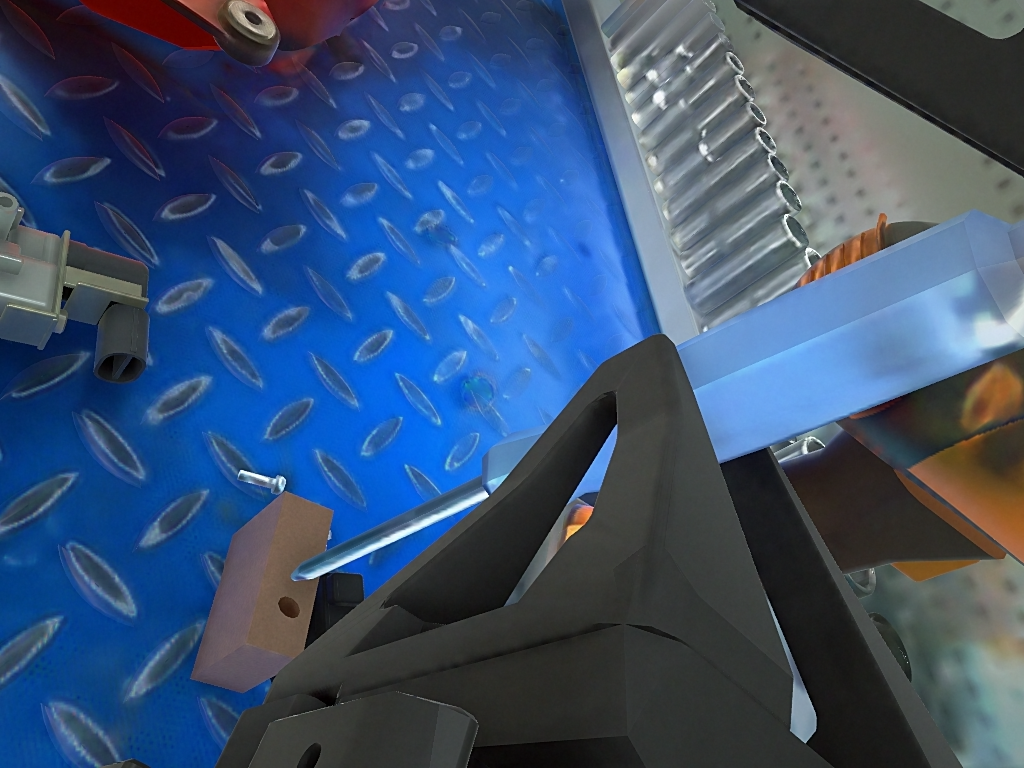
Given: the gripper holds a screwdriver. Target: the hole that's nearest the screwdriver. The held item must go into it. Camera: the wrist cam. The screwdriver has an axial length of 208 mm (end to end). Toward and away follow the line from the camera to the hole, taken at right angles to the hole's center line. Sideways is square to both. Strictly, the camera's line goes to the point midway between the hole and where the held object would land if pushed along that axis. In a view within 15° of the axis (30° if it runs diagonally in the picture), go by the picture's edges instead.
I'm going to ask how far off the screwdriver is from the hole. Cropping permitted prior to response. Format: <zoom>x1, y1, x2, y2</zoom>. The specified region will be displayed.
<zoom>230, 510, 340, 620</zoom>
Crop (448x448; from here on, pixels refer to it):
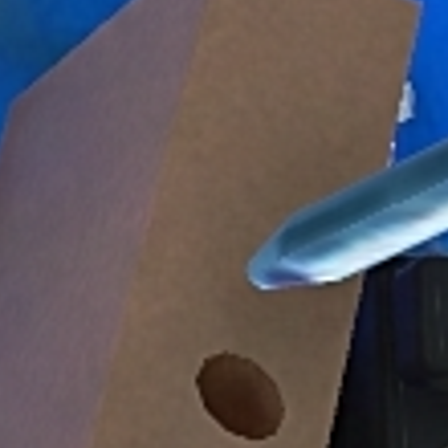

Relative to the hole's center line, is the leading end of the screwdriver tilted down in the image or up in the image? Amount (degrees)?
up, 6°

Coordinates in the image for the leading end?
(259, 273)

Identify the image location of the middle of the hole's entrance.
(240, 396)

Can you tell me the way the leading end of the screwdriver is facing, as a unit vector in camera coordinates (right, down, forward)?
[-0.66, 0.36, 0.66]

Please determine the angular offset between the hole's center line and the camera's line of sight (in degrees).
31°

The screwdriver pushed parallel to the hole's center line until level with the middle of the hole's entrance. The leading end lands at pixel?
(204, 312)
